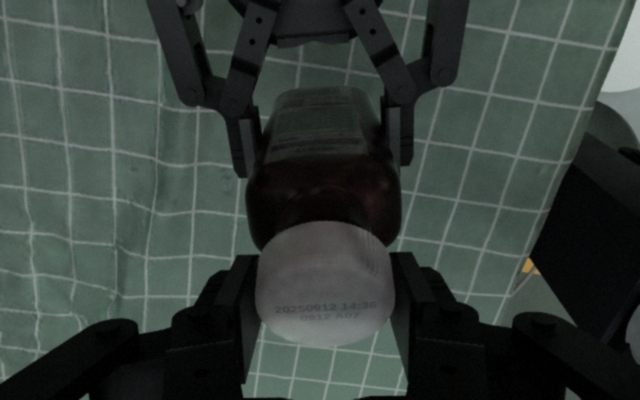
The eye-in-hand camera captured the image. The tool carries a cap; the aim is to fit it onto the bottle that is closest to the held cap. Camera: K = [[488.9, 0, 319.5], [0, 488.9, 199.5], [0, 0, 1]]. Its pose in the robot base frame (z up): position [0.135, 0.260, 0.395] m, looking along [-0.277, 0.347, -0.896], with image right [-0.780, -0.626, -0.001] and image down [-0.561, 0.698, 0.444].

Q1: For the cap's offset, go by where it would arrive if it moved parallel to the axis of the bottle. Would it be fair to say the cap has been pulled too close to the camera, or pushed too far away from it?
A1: pulled
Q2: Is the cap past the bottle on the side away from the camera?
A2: No
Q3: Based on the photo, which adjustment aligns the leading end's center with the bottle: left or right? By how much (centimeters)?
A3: Right, 0.01 cm
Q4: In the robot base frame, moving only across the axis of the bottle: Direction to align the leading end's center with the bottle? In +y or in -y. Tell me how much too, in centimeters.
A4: +y, 0.22 cm
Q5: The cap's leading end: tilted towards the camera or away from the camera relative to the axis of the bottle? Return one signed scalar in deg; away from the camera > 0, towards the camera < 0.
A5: -14
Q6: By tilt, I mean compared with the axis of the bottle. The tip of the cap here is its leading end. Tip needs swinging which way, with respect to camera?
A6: Away from the camera.
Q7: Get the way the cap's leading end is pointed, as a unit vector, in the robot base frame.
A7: [0.16, -0.19, -0.97]
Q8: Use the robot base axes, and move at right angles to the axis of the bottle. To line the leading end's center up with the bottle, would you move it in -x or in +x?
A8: -x
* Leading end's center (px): (324, 268)
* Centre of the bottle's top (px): (324, 259)
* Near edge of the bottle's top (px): (323, 213)
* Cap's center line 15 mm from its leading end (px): (325, 307)
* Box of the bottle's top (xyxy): [272, 214, 376, 301]
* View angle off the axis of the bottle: 33 deg
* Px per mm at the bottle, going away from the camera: 2.5
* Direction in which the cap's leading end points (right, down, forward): [-0.01, -0.65, 0.76]
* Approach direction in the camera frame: [0.00, -0.44, 0.90]
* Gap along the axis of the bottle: 0.93 cm
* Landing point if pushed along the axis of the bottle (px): (324, 252)
